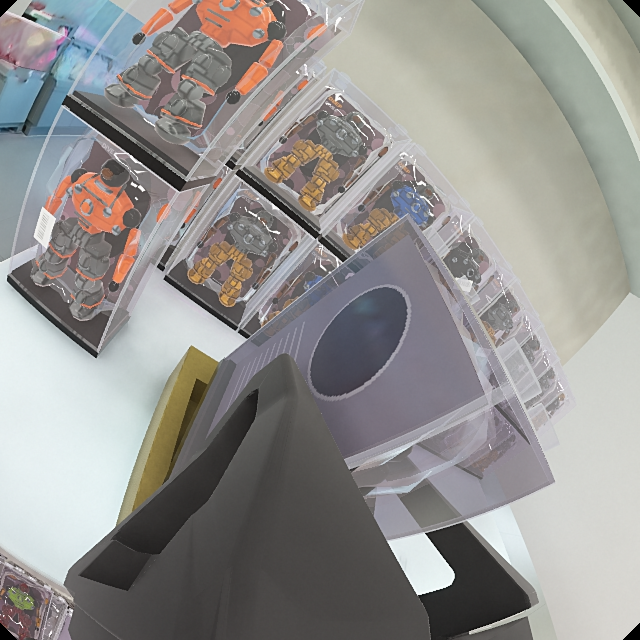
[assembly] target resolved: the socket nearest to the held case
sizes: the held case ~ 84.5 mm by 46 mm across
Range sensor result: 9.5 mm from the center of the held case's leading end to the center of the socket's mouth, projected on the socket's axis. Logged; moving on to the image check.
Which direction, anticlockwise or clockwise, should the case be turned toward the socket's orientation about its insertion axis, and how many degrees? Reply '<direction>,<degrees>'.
anticlockwise,5.2
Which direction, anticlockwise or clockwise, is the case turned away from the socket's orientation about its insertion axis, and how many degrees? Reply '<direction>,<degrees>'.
clockwise,5.2
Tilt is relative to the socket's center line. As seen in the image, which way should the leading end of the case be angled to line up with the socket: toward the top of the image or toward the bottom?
bottom
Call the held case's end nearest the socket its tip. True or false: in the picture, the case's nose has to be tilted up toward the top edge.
False
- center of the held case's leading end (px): [229, 452]
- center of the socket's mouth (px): [220, 460]
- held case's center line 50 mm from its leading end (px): [307, 416]
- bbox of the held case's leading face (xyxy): [151, 361, 282, 555]
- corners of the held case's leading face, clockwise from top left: [219, 361], [282, 409], [249, 555], [151, 512]
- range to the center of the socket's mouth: 15.2 cm
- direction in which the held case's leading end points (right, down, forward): [-0.73, 0.53, 0.44]
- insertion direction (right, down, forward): [-0.67, 0.66, 0.33]
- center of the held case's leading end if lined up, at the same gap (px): [230, 452]
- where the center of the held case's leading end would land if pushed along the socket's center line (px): [219, 460]
